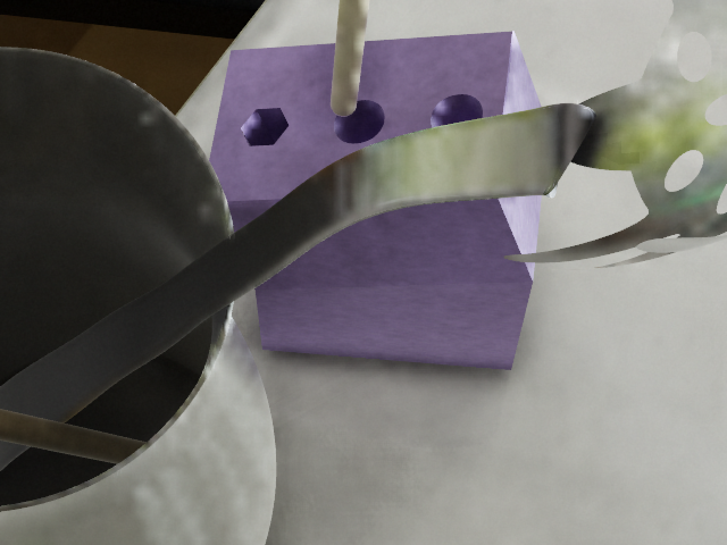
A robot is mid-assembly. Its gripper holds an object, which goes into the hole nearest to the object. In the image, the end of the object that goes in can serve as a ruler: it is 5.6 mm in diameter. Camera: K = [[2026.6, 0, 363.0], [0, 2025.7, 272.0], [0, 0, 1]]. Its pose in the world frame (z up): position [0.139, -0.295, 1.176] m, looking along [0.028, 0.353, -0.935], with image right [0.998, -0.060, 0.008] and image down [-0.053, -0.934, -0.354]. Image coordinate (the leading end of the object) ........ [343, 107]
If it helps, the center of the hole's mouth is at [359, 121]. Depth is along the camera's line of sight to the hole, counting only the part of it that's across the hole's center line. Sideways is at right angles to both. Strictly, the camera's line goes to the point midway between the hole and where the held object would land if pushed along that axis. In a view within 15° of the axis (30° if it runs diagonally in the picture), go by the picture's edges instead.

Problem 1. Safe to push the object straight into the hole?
Not yet. Tilt the object's rear end 16° left and 12° away from the camera, pivoting on its leading end. Then guide it straight in.
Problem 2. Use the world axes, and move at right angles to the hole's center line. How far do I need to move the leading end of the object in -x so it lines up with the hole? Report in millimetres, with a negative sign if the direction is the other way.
-1.9
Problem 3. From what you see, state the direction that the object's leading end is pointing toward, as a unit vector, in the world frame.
[-0.06, -0.10, -0.99]
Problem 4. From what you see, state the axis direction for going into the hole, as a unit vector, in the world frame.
[0.27, -0.20, -0.94]
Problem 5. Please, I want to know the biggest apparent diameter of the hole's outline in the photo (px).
53 px
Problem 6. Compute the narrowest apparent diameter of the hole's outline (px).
41 px
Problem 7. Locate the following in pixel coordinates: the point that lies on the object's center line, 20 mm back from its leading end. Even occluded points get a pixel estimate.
[348, 55]
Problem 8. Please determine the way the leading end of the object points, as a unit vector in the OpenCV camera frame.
[-0.06, 0.45, 0.89]
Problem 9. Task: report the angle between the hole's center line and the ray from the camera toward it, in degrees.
39°
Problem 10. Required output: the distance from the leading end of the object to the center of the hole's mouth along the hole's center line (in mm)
5.2 mm
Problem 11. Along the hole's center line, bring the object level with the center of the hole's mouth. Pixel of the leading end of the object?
[350, 122]
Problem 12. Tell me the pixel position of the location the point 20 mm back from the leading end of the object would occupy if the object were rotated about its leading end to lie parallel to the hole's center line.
[314, 50]
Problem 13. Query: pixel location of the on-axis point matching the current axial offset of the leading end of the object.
[352, 107]
